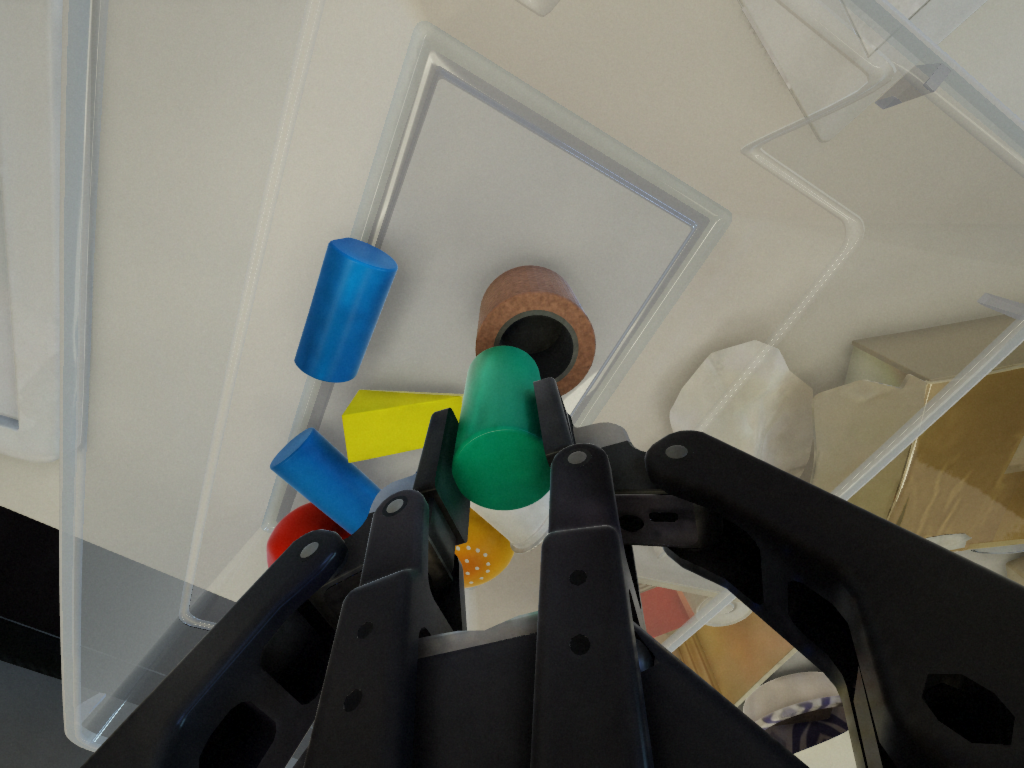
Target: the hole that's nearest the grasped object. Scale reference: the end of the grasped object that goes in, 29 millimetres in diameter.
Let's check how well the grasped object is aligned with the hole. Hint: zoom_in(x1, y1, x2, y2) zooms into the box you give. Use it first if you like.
zoom_in(390, 220, 630, 460)
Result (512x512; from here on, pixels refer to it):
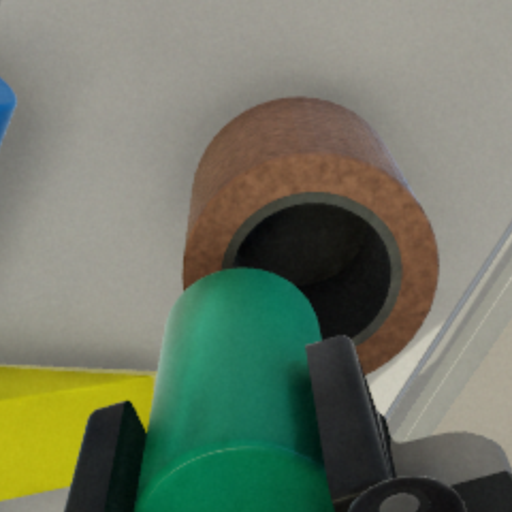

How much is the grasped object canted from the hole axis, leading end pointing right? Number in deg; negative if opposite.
0.2

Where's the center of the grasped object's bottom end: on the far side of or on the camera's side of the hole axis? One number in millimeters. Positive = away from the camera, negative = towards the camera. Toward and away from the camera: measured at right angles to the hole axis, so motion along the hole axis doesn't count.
6.9

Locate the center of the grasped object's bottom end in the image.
(241, 336)

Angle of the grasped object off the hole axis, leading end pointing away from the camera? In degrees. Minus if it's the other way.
1.2

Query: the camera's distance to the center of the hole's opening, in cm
16.8 cm

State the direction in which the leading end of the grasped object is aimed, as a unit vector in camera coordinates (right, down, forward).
[-0.02, -0.46, 0.89]

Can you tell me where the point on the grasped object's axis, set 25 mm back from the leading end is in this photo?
(242, 404)

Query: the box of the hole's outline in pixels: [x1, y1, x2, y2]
[231, 203, 391, 350]

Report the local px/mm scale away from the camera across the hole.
4.8

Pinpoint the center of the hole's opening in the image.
(311, 280)

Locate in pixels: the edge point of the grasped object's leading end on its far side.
(250, 402)

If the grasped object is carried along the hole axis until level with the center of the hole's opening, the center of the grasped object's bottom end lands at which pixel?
(241, 320)
